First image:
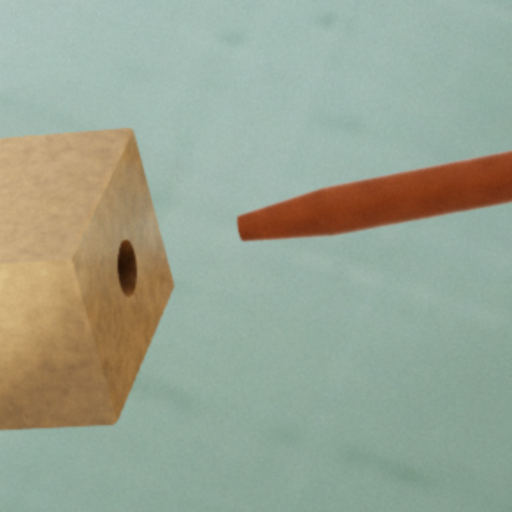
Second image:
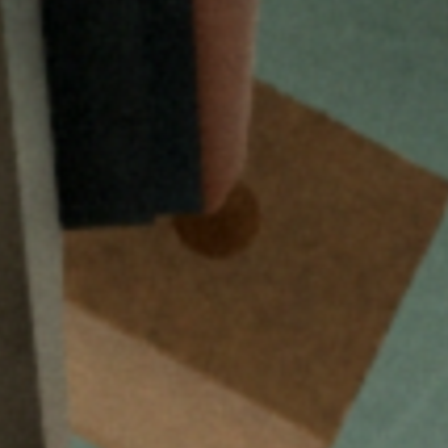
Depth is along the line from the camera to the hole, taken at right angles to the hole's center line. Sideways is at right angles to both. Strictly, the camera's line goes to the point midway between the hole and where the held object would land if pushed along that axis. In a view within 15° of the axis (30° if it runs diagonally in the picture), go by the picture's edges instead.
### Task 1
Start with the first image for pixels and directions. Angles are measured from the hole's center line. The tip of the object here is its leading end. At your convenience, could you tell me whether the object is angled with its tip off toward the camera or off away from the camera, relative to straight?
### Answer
Toward
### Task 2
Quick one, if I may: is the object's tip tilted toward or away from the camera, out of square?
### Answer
Toward
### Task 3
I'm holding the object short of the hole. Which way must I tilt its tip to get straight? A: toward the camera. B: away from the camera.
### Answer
B
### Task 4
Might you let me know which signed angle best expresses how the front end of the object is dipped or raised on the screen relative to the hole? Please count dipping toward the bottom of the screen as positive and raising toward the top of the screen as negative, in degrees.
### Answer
+7°
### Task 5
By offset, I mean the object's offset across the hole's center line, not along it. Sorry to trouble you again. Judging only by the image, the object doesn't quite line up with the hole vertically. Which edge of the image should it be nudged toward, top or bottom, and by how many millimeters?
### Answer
Bottom, 4.2 mm
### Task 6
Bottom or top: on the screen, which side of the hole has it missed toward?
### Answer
top
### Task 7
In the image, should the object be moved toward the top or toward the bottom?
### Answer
Bottom
